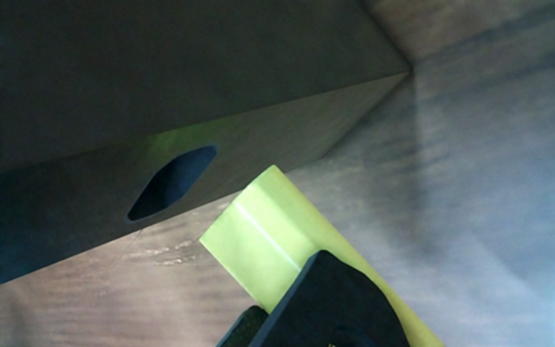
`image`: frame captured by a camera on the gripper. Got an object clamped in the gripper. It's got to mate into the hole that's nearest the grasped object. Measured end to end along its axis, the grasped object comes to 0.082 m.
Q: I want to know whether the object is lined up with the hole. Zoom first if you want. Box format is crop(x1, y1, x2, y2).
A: crop(0, 10, 330, 340)
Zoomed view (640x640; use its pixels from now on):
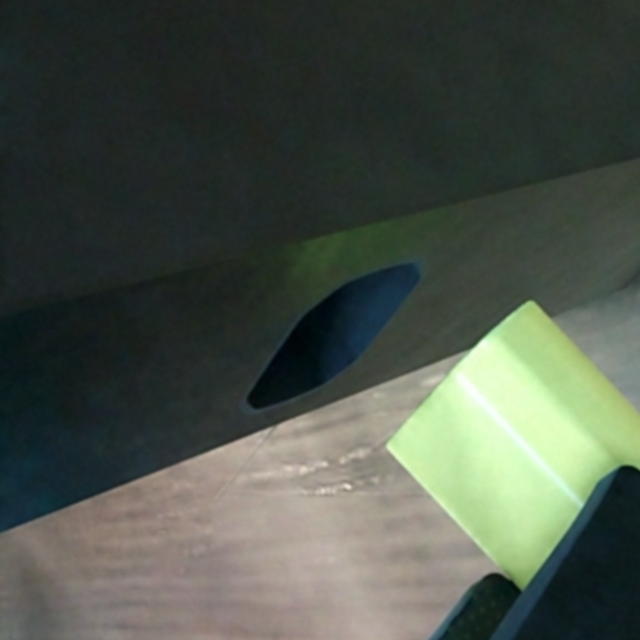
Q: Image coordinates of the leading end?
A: [455, 375]
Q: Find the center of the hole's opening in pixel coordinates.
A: [332, 339]
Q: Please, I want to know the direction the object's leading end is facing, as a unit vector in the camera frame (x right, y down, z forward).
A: [-0.69, -0.72, 0.06]
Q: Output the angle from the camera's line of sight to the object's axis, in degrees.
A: 86°
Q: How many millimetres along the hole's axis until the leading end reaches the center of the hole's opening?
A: 10.8 mm
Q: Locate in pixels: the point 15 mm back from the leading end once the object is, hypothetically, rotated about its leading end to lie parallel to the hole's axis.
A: [535, 495]
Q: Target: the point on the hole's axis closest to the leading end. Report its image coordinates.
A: [386, 422]
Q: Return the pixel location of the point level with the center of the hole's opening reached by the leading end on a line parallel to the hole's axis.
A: [401, 292]
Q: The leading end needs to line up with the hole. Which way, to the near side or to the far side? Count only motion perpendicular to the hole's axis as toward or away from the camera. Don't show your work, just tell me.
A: far side
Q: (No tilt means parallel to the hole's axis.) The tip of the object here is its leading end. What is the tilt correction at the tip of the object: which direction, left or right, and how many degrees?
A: Right, 10°
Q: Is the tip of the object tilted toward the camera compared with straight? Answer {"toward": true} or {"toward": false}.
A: {"toward": true}
